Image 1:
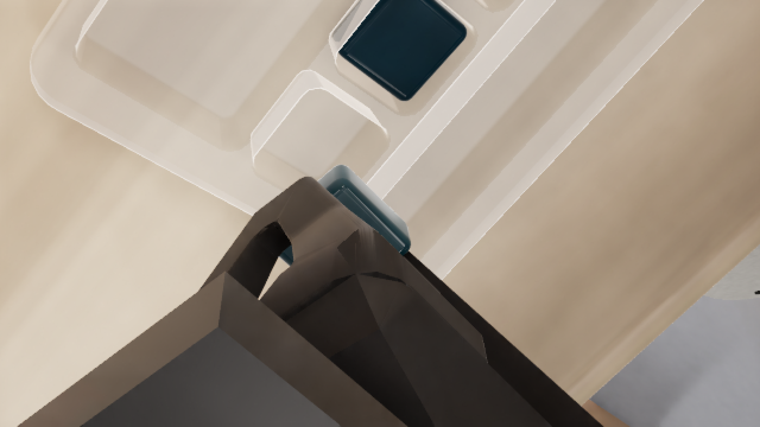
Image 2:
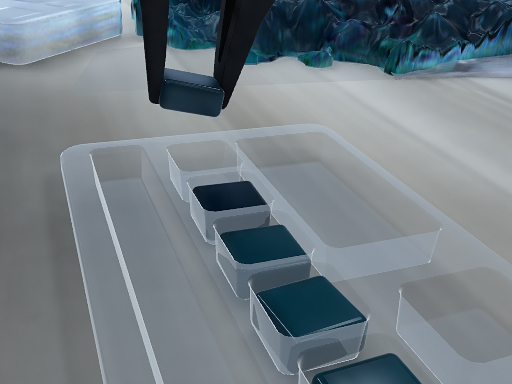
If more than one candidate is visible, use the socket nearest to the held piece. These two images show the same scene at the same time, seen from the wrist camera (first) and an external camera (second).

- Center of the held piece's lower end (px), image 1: [338, 223]
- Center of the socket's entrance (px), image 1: [321, 152]
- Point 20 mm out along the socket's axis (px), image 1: [341, 203]
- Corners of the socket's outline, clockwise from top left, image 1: [314, 82], [396, 136], [328, 215], [245, 168]
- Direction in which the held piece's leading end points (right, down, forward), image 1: [-0.07, -0.45, 0.89]
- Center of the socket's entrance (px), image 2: [204, 154]
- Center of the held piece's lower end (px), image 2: [186, 106]
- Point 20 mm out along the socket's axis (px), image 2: [204, 99]
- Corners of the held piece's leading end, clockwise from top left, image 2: [154, 93], [210, 103], [220, 119], [158, 109]
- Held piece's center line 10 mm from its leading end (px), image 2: [191, 77]
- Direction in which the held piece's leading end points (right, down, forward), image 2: [-0.23, 0.90, 0.36]
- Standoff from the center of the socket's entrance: 16.2 mm
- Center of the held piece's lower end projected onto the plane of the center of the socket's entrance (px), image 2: [186, 150]
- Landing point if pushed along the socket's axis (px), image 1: [323, 182]

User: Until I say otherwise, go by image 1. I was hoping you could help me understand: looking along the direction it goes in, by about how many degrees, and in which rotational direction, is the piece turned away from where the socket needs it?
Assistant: 9° clockwise

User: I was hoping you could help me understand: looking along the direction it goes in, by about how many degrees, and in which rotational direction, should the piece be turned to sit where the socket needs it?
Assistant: 9° counterclockwise

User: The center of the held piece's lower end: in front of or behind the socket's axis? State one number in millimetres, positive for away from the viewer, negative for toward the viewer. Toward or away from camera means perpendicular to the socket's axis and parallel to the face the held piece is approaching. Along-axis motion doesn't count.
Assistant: 7.0

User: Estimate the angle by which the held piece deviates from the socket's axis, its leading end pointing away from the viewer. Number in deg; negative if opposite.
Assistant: 9

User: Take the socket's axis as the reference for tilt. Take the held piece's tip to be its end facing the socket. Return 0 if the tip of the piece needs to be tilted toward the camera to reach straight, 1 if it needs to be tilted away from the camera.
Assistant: 0

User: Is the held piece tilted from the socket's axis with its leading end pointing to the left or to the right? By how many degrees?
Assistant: 8° right

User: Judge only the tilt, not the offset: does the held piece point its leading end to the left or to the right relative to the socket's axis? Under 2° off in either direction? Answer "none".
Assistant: Right

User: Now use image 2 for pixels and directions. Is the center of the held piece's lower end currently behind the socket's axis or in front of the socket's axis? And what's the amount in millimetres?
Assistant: 3.9 mm behind

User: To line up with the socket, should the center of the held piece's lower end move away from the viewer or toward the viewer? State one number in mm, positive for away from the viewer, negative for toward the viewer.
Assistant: -3.9

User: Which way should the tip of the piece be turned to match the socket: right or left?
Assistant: Right
